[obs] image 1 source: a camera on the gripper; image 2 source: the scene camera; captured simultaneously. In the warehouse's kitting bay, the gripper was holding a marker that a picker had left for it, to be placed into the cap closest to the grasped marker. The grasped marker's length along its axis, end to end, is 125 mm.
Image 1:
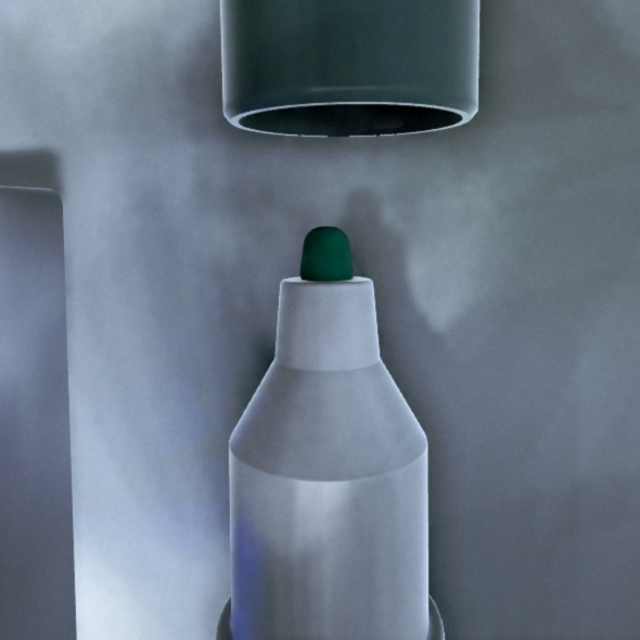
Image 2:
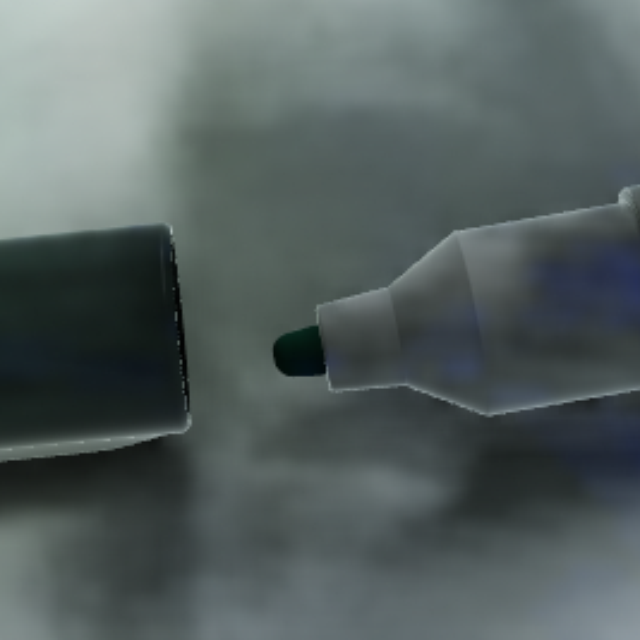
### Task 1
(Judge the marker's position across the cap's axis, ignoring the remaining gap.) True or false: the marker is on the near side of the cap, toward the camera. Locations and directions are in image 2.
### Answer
True
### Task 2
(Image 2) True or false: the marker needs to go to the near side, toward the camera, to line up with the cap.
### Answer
False
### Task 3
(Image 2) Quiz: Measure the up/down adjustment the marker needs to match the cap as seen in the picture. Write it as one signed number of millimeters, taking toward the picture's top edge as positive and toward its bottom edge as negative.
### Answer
+3.3 mm
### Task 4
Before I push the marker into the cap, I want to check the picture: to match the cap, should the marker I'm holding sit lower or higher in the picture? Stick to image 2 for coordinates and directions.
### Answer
higher
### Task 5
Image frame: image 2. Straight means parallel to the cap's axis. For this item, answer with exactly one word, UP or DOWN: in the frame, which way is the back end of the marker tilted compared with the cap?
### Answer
UP
